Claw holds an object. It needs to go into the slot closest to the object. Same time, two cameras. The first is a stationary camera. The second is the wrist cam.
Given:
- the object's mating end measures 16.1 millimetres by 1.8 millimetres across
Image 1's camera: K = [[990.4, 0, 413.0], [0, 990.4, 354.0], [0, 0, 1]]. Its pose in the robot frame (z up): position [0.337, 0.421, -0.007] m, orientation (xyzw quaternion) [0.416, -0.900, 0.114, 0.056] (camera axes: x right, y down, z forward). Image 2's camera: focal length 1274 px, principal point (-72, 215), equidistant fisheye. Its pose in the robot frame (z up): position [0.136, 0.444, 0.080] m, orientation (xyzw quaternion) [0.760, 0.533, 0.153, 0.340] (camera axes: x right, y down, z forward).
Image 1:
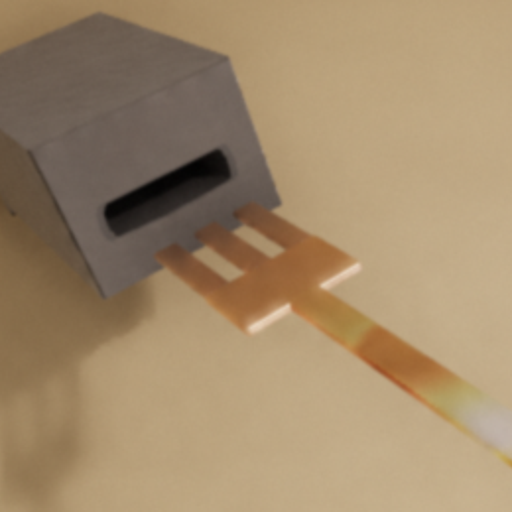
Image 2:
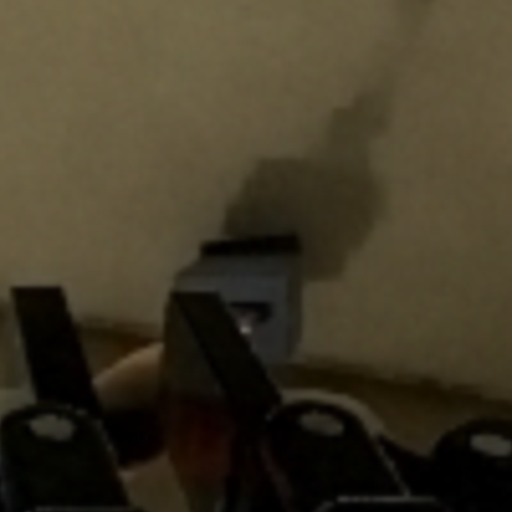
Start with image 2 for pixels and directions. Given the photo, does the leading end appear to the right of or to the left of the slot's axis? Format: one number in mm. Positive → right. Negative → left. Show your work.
Leading end at (229, 315), slot at (232, 313)
Gap along the axis ≈ 13.1 mm
Pushed straight in, it lands at (235, 308)
Its miss has a component of 3.4 px right
Scale that way ≈ 3.81 px/mm
Offset = 3.4 / 3.81 = 0.9 mm
Final answer: 0.9
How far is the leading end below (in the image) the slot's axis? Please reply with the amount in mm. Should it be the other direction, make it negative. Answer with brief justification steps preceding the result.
Leading end at (229, 315), slot at (232, 313)
Gap along the axis ≈ 13.1 mm
Pushed straight in, it lands at (235, 308)
Its miss has a component of 5.2 px toward the top of the picture
Scale that way ≈ 3.83 px/mm
Offset = 5.2 / 3.83 = 1.4 mm
Final answer: -1.4
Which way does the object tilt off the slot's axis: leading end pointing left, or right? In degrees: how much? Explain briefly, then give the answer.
Leading end at (229, 315)
50 mm back along its center line: (198, 348)
If it were straight, that would be at (201, 349)
The difference has a component of 3.6 px left
At about 4.67 px/mm, that's 3.6 / 4.67 = 0.8 mm
Its back end leans asin(0.8 / 50) = 1° that way, so its leading end points right
Final answer: Right, 1 degree
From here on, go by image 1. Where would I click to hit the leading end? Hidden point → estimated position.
(204, 229)
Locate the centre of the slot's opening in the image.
(169, 193)
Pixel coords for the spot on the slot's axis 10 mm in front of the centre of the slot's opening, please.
(197, 211)
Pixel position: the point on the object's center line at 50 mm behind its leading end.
(427, 372)
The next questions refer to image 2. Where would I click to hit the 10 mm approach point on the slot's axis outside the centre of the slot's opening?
(227, 319)
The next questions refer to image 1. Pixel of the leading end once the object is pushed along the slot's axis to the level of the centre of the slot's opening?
(166, 204)
